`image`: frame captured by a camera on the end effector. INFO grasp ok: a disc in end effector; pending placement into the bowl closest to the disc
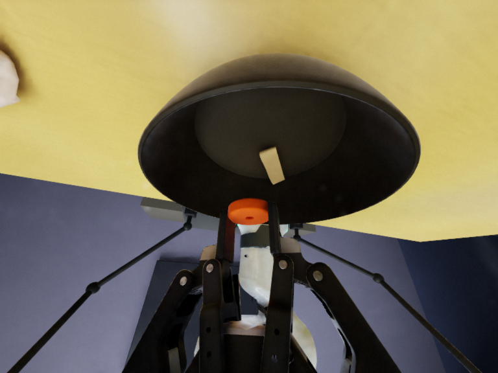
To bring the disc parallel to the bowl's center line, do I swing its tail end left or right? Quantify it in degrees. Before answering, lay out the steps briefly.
Leading end at (249, 207)
10 mm back along its center line: (249, 218)
If it were straight, that would be at (248, 218)
The difference has a component of 1.0 px right
At about 1.2 px/mm, that's 1.0 / 1.2 = 0.8 mm
Its tail end leans asin(0.8 / 10) = 5° that way, so its leading end points left
So: Left, 5°
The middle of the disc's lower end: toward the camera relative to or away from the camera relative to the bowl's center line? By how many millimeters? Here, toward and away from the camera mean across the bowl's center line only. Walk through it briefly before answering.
Leading end at (249, 207), bowl at (265, 197)
Gap along the axis ≈ 2.5 mm
Pushed straight in, it lands at (249, 204)
Its miss has a component of 8.2 px away from the camera
Scale that way ≈ 0.46 px/mm
Offset = 8.2 / 0.46 = 17.8 mm
So: Away, 17.8 mm
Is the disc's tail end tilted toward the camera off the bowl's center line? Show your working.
If it were straight, the disc would be seen about 70° from end-on
It's seen about 65° from end-on
Its tail end leans 70 - 65 = 5° toward the camera, so its leading end points away from the camera
So: Yes
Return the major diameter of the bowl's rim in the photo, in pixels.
271 px
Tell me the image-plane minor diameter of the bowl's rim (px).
136 px
